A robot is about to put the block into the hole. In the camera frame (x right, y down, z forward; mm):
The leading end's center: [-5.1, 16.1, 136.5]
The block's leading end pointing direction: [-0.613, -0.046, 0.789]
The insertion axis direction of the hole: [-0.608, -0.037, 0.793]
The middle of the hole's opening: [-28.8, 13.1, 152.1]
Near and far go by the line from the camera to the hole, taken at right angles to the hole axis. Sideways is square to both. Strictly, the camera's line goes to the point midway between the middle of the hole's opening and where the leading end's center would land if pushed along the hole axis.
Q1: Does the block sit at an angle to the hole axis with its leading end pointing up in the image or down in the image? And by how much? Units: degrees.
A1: 0°
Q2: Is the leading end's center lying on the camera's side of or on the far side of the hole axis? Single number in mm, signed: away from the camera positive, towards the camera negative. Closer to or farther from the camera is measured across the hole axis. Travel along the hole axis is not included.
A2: 9
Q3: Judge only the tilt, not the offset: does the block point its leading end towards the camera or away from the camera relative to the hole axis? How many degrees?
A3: Towards, 1°
